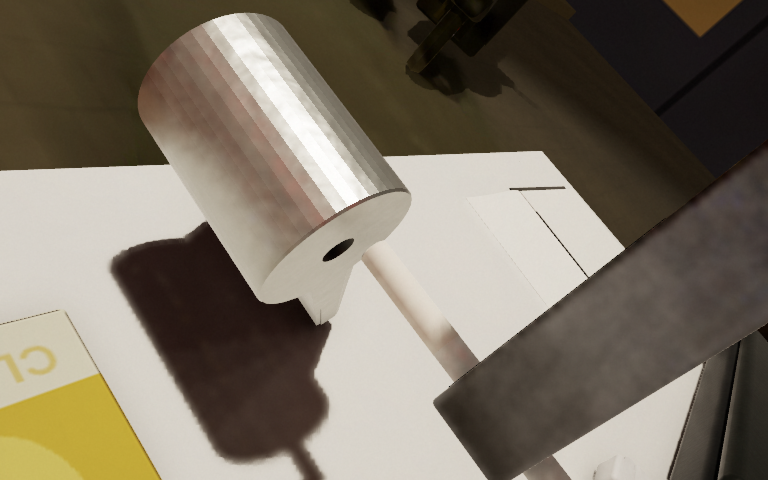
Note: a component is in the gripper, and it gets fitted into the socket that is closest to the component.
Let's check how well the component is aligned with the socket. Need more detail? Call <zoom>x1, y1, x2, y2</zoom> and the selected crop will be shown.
<zoom>250, 180, 460, 390</zoom>
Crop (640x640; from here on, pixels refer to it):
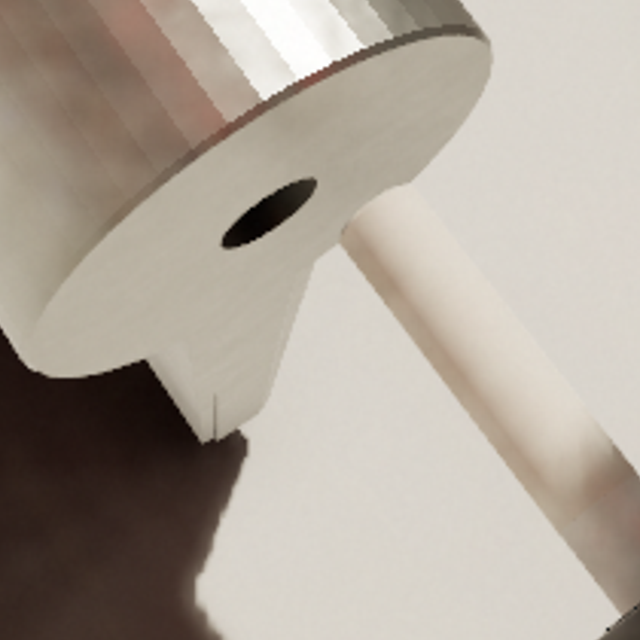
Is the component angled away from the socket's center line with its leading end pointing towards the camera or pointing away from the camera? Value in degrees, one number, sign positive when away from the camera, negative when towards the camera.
2
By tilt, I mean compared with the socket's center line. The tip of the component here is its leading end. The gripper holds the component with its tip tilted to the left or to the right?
The tip is tilted to the left.
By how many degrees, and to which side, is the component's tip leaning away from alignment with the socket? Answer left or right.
2 degrees, left
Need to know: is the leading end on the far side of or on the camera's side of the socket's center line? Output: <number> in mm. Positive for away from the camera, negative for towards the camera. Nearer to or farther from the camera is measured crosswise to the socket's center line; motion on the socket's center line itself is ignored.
-4
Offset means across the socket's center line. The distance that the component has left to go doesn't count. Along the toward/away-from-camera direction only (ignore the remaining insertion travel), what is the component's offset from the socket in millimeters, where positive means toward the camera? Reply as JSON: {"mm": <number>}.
{"mm": 4}
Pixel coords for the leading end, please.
(374, 212)
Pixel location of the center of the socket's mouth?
(269, 213)
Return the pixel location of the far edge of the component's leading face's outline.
(380, 222)
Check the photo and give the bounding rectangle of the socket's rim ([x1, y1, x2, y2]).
[220, 177, 317, 249]
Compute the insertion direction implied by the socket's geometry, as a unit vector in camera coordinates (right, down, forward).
[-0.57, -0.78, 0.24]
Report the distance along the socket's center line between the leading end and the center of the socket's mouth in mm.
6 mm
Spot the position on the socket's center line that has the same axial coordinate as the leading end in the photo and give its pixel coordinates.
(311, 273)
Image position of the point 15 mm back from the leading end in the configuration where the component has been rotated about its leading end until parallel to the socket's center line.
(495, 380)
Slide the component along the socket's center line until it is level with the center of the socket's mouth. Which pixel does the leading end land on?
(329, 151)
